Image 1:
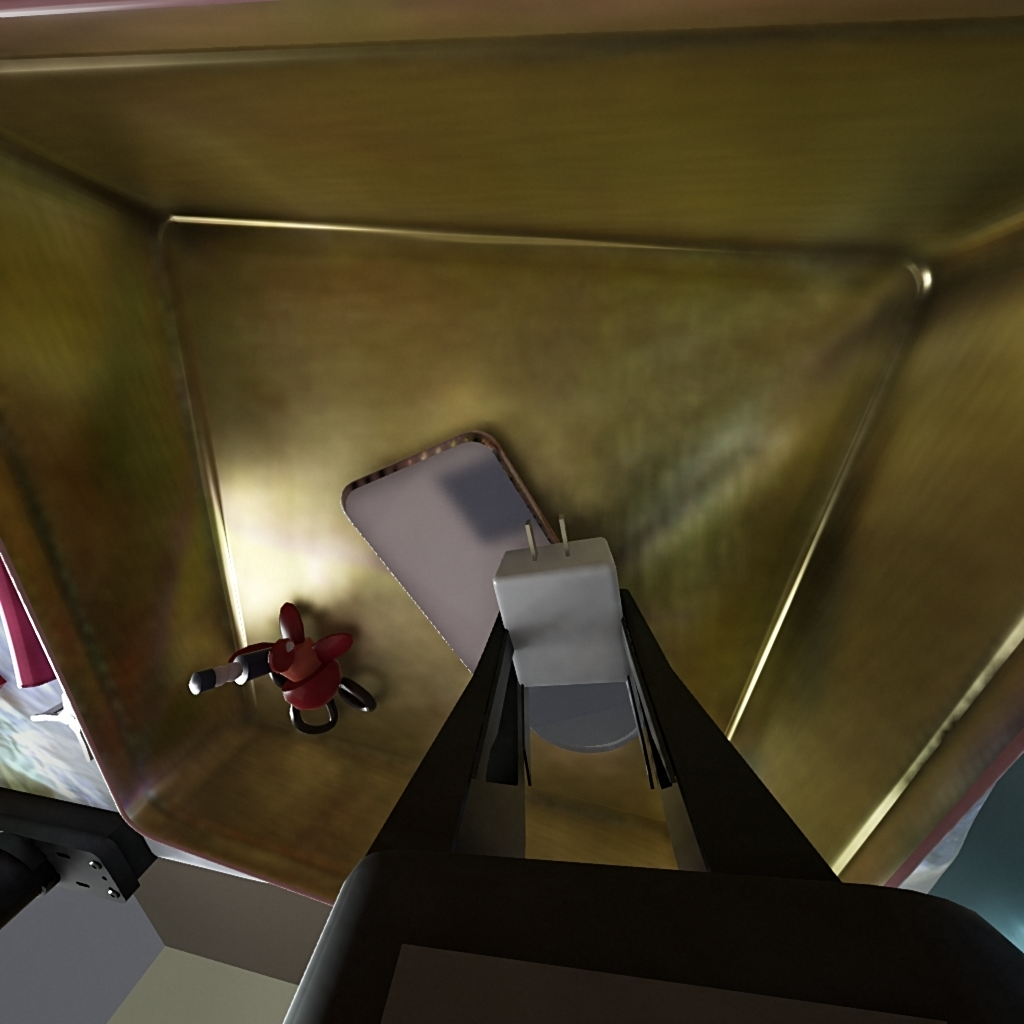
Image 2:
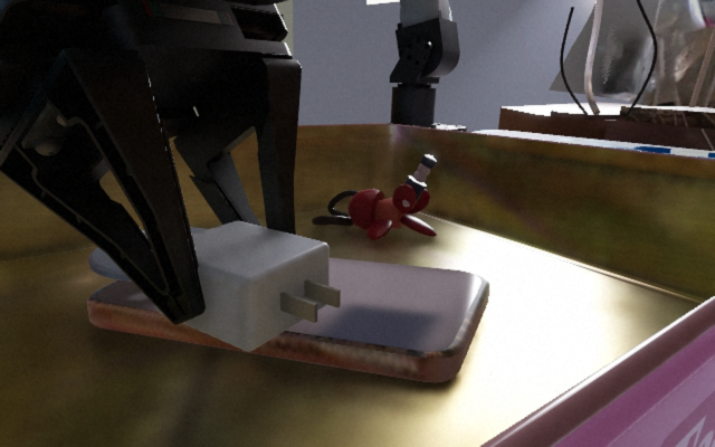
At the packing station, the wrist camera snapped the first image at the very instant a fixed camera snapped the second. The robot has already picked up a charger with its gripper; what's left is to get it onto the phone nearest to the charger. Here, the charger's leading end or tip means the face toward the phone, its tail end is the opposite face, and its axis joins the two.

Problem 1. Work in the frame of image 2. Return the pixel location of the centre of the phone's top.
[301, 285]

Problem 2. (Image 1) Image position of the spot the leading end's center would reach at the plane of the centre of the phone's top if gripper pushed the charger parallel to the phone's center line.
[562, 591]

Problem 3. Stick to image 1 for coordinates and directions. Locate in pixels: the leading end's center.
[562, 594]

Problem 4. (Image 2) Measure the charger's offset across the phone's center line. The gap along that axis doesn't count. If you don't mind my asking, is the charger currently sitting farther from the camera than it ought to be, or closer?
closer

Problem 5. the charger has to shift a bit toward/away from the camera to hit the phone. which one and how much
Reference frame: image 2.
away, 23.2 mm

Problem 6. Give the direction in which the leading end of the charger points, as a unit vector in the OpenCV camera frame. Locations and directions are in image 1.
[0.15, -0.29, 0.95]

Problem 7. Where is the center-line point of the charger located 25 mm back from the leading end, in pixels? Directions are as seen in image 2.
[240, 244]

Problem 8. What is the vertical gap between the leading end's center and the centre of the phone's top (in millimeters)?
2.1 mm

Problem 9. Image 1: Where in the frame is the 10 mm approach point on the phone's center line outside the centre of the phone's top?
[486, 612]

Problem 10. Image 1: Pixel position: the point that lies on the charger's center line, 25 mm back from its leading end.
[562, 632]

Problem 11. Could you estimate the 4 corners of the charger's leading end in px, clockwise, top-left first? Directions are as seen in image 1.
[503, 549], [605, 535], [620, 637], [526, 644]

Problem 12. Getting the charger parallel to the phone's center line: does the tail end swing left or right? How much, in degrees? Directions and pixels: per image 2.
right, 1°

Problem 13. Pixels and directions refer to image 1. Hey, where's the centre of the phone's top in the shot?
[492, 599]

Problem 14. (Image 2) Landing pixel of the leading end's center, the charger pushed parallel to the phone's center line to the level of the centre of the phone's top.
[244, 314]

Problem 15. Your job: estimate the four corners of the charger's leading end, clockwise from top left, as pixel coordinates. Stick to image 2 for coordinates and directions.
[153, 313], [241, 275], [331, 304], [249, 356]

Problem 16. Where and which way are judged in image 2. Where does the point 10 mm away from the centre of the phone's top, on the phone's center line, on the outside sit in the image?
[301, 262]

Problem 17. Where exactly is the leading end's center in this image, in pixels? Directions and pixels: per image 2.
[244, 308]

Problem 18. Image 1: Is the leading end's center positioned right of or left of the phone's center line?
right

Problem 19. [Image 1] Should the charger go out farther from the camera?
Yes

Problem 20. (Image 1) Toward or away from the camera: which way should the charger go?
Away from the camera
